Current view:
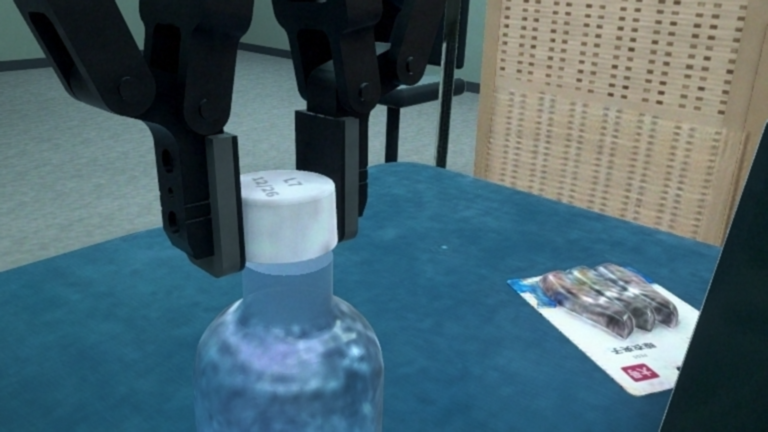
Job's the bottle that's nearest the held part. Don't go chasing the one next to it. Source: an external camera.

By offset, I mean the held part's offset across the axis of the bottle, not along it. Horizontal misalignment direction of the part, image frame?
left
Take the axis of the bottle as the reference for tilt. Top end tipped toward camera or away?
away
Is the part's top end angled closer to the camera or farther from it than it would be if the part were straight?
It's angled farther from the camera.
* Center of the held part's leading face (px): (280, 242)
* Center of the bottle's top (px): (287, 255)
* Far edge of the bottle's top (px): (286, 236)
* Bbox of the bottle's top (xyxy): [241, 237, 332, 275]
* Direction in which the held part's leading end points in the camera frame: [0.00, 0.95, 0.32]
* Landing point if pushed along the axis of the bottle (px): (281, 255)
